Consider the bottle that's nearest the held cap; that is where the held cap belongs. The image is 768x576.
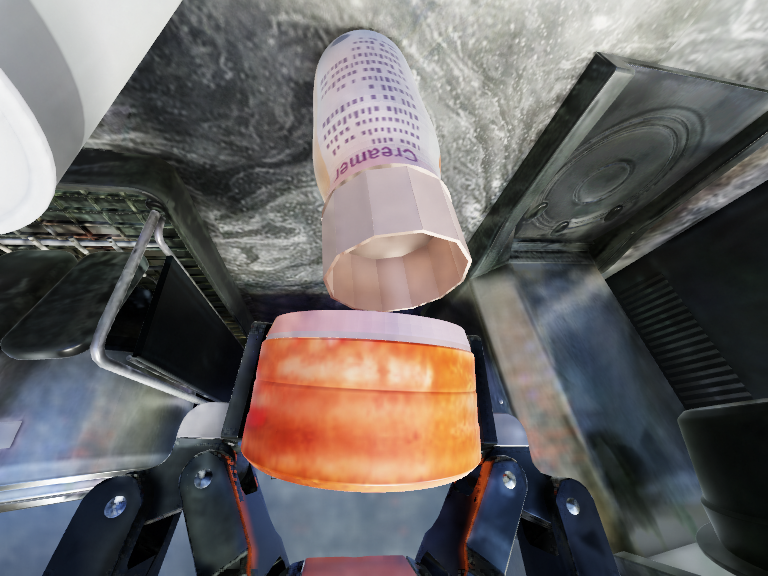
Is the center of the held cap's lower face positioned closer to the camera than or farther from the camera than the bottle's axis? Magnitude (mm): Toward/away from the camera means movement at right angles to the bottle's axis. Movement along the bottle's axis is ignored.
Closer, 11 mm
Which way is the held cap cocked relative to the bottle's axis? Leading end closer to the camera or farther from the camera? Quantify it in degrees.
Closer, 12.8°
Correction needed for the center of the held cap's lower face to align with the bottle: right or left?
Right
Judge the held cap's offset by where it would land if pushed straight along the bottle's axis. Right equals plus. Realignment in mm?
14 mm
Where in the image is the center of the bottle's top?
[397, 280]
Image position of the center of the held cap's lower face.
[370, 329]
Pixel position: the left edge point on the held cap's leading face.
[280, 325]
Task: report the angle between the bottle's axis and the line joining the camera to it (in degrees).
59.0°
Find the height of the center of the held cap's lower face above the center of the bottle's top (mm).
26 mm
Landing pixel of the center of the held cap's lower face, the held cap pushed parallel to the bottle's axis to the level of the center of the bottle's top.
[364, 271]
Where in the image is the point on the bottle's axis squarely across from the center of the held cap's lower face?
[407, 334]
